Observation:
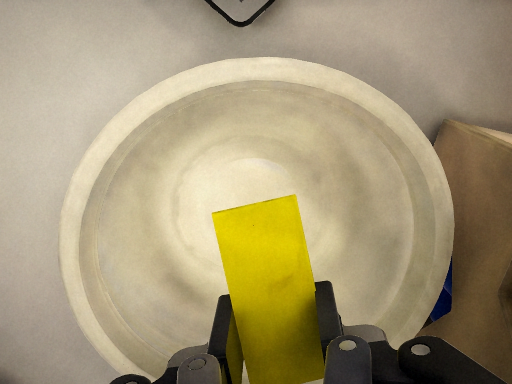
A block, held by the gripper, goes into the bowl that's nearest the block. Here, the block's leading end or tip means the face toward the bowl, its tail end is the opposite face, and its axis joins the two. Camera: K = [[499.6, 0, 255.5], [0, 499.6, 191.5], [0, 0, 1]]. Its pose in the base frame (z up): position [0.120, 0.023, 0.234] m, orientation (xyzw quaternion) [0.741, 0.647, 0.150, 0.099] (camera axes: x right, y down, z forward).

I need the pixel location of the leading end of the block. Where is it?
(268, 274)
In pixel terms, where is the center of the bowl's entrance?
(261, 260)
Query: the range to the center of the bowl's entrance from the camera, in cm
19.8 cm
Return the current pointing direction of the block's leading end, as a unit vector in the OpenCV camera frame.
[-0.13, -0.42, 0.90]
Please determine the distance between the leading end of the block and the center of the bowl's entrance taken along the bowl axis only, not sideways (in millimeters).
12.9
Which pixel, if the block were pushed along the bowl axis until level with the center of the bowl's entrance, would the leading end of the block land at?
(264, 258)
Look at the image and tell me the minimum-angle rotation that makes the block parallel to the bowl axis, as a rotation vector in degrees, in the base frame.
[1, -5, 0]
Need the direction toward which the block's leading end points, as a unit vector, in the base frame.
[-0.09, -0.02, -1.00]
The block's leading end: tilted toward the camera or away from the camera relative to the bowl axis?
toward
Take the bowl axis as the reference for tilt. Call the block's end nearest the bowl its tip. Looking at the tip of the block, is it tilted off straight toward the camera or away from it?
Toward
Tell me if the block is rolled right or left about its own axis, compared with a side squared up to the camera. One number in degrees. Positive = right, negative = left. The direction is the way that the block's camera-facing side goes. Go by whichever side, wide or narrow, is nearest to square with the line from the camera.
3
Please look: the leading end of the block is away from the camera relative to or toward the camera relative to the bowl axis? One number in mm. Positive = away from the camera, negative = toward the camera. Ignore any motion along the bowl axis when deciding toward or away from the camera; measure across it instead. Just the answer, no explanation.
-0.9
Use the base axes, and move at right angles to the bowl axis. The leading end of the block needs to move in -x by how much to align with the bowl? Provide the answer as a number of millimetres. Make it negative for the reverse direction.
-1.0
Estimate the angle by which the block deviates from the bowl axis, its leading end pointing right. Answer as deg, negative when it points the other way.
-1
